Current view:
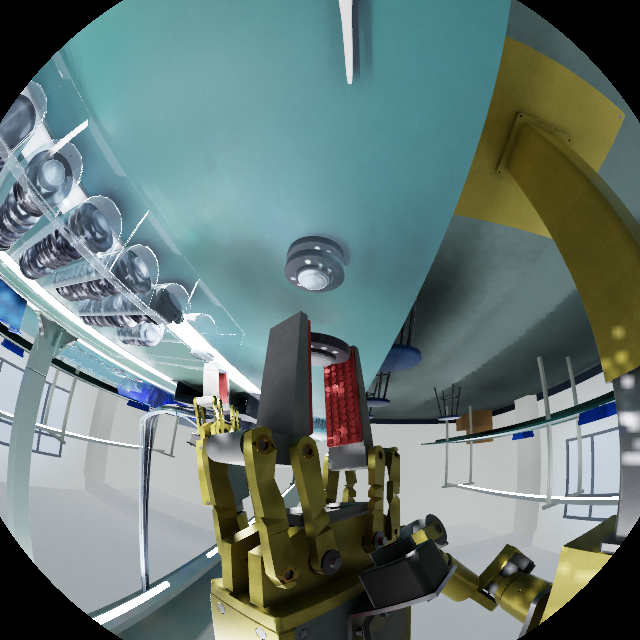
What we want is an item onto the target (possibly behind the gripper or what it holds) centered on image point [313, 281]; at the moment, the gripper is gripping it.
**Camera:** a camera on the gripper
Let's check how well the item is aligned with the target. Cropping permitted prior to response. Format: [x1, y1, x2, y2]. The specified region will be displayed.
[250, 240, 380, 370]
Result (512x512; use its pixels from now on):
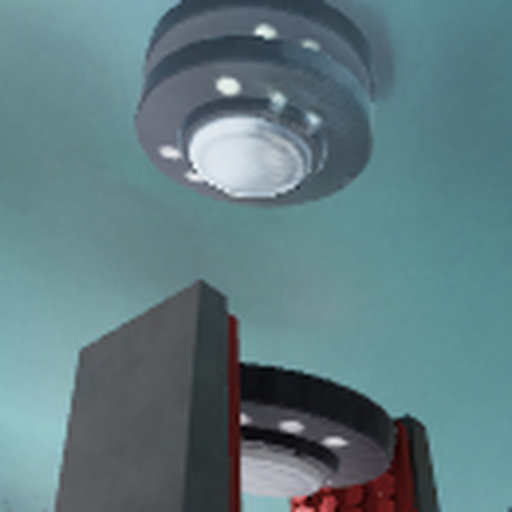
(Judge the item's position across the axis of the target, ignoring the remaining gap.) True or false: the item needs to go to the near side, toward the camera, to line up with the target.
True
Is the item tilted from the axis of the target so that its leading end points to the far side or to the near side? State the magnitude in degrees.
near side, 3 deg
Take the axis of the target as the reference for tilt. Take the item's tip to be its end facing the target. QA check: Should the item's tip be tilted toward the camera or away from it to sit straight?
The tip should be tilted 3° away from the camera.
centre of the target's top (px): (249, 165)
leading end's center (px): (267, 413)
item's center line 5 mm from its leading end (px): (261, 447)
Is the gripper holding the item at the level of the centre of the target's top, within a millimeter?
no
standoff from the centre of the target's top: 35 mm
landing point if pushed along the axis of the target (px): (288, 208)
